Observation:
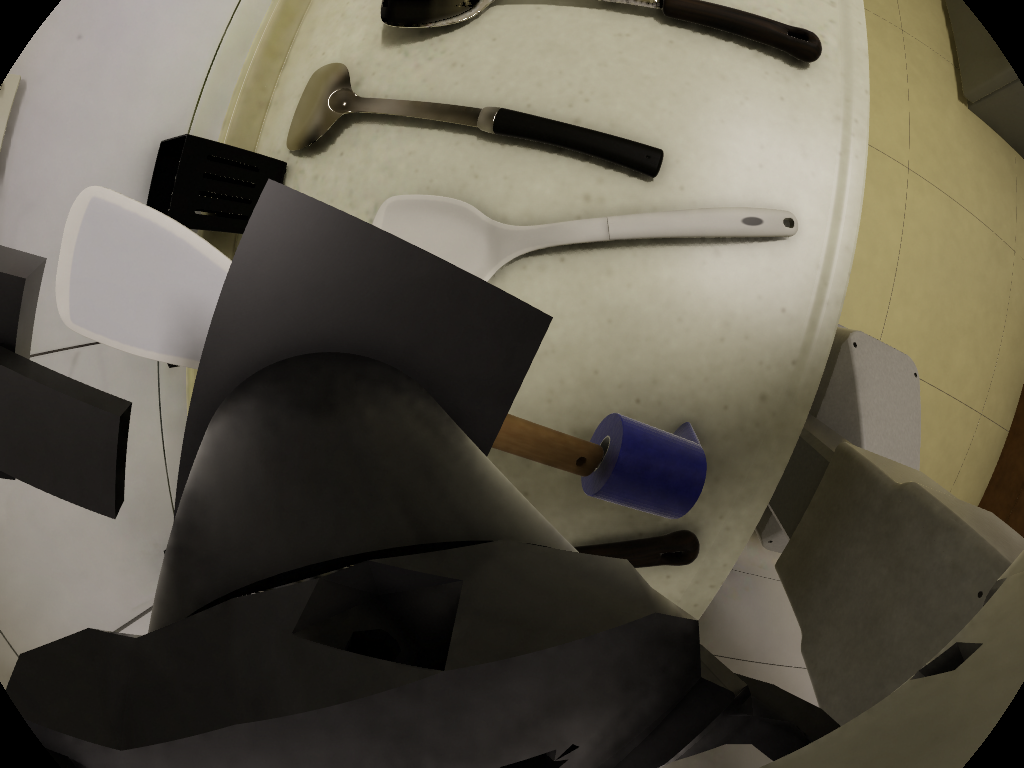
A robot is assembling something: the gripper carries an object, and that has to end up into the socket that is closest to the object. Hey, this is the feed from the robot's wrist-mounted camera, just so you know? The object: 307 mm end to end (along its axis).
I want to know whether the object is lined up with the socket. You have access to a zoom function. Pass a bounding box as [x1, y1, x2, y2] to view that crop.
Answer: [450, 370, 610, 530]
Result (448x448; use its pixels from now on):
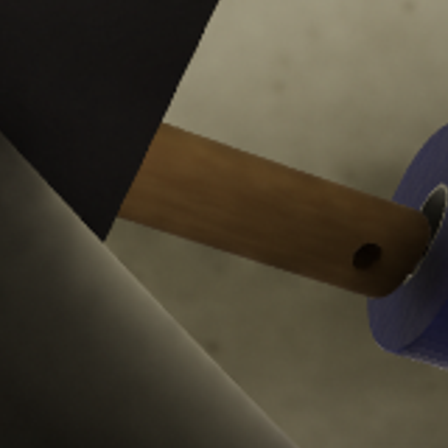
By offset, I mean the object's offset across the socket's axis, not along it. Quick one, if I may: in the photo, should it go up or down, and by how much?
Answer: Up, 5.7 mm
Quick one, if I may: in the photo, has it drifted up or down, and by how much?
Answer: Down, 5.7 mm
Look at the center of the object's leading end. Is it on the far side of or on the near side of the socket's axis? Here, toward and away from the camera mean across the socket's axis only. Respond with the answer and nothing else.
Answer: Near side
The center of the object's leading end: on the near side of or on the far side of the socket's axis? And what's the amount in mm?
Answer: Near side, 5.9 mm
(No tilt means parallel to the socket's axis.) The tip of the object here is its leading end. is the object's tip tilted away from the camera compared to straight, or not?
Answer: yes
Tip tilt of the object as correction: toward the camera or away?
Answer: As correction, the tip should be tilted 19.4° toward the camera.
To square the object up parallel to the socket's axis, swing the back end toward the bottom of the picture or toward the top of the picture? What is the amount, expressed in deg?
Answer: Up, 0.3°
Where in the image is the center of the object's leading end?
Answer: [409, 259]
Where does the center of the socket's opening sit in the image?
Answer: [421, 234]
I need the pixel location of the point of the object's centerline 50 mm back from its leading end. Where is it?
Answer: [212, 195]
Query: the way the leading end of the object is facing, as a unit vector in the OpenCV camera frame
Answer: [0.83, 0.34, 0.44]
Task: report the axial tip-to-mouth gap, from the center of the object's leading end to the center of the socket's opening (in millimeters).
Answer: 3.1 mm
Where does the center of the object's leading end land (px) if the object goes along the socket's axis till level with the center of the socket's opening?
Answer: [423, 263]
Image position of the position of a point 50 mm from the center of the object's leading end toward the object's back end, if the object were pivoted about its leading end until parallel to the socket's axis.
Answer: [183, 182]
